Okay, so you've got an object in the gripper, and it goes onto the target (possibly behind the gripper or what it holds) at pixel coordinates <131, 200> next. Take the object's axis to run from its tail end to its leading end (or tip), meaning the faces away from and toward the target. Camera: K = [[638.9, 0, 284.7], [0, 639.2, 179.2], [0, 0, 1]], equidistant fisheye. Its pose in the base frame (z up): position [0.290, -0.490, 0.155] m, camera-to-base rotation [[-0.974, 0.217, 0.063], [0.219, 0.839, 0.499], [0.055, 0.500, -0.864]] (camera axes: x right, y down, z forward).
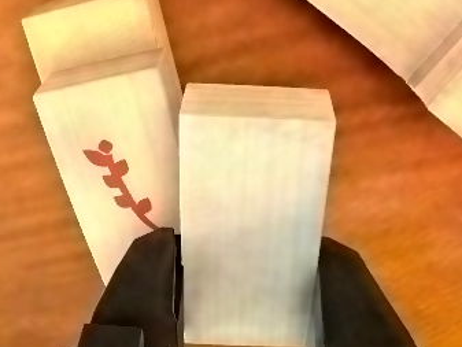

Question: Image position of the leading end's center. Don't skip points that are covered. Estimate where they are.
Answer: (250, 208)

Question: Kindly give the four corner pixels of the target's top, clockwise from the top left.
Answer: (29, 95), (159, 65), (223, 290), (112, 306)

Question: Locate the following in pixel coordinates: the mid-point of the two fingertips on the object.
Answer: (247, 275)

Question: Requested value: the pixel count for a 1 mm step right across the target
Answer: 4.3

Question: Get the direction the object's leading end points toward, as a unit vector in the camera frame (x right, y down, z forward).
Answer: [-0.04, -0.53, 0.85]

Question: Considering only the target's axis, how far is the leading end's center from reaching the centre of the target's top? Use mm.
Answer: 2 mm

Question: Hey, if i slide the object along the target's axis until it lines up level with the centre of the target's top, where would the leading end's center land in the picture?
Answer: (250, 202)

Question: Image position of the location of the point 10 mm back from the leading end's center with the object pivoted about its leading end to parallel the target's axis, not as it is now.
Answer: (251, 233)

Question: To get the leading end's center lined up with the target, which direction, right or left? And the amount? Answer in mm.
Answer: Left, 28 mm

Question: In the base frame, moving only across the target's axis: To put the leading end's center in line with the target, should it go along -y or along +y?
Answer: -y

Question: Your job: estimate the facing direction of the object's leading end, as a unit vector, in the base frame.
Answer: [-0.02, -0.03, -1.00]

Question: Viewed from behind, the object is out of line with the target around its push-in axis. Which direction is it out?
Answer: Clockwise

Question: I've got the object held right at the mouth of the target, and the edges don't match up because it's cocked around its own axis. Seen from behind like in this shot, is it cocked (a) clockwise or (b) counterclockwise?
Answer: a

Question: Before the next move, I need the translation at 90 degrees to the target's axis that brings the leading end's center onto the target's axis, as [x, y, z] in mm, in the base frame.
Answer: [26.8, -7.4, 0.0]

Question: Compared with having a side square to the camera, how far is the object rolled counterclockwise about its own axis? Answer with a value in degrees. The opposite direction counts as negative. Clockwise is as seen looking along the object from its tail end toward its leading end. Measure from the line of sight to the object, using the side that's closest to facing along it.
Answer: -2

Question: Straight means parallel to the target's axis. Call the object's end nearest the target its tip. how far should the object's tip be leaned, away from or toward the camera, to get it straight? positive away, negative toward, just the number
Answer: +2°

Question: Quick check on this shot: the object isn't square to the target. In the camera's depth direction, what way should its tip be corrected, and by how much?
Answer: Away from the camera, 2°

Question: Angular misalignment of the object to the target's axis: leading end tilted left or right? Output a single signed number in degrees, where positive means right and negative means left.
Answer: 0

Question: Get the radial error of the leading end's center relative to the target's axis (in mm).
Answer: 28 mm
